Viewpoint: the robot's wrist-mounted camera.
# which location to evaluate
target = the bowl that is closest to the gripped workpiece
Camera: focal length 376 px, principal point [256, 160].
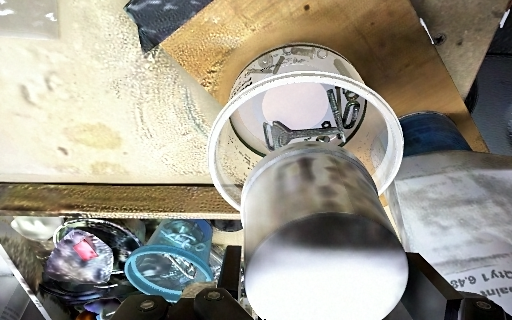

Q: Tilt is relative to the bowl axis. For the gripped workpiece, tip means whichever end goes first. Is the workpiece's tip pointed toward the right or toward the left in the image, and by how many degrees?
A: Toward the left, 3.8°

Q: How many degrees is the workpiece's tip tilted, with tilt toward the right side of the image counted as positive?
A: -3.8°

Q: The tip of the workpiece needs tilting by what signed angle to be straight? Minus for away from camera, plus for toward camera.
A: +15.8°
